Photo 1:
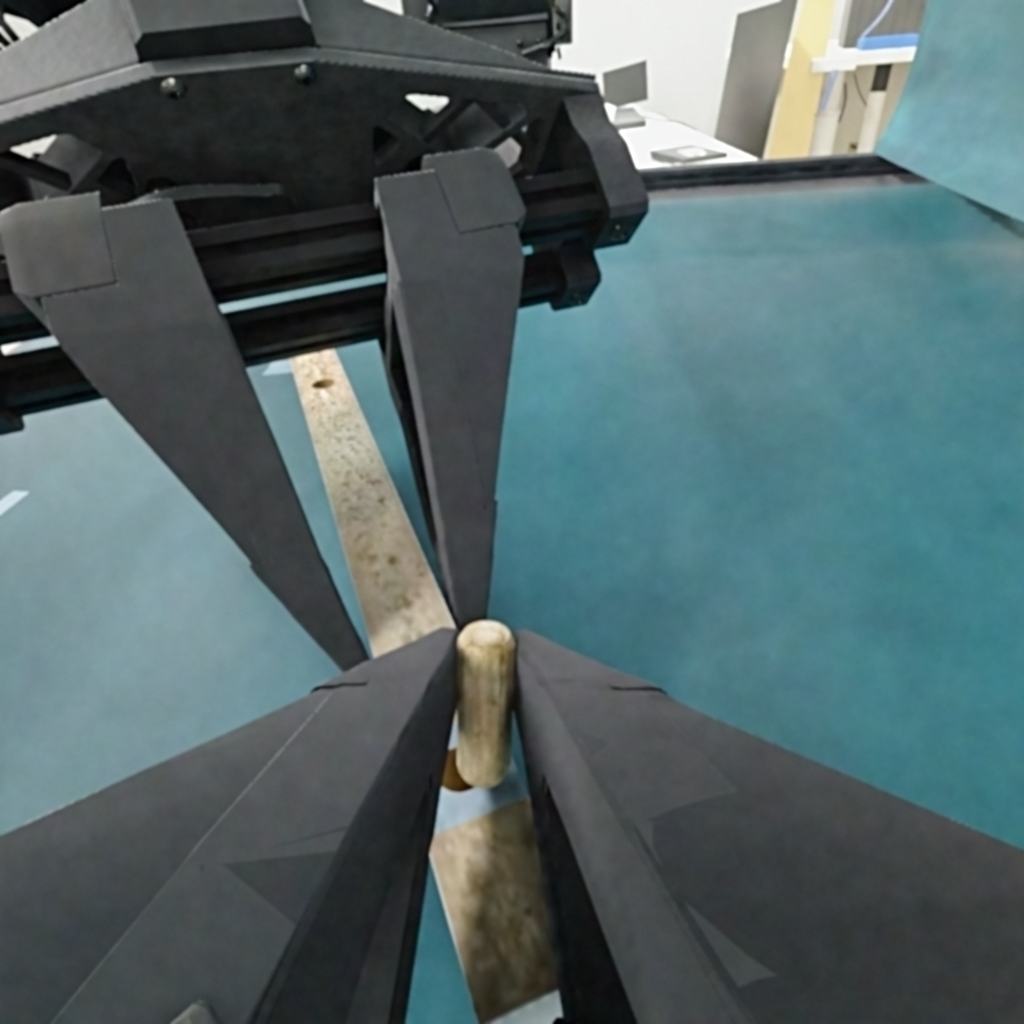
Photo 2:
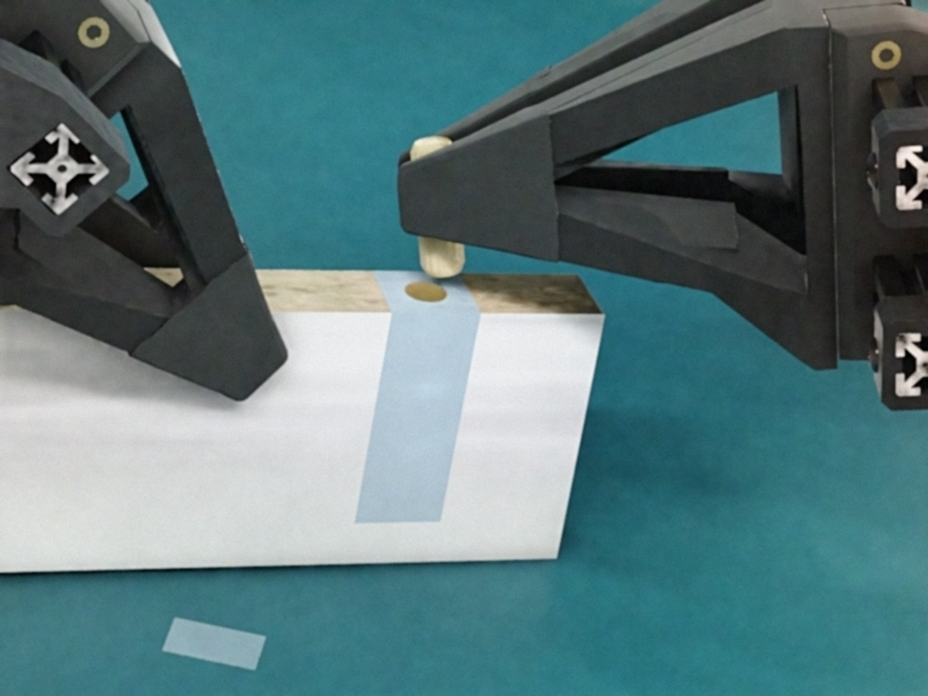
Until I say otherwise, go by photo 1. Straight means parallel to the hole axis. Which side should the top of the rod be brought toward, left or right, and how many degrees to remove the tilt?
Left, 8°

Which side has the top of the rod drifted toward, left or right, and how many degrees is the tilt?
Right, 8°

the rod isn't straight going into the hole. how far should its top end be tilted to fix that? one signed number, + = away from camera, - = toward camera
-12°

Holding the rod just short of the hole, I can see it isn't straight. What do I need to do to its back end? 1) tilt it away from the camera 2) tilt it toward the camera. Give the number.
2

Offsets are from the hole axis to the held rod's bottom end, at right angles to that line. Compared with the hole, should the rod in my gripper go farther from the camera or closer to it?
It should go farther from the camera.

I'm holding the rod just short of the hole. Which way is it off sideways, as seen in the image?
Right.
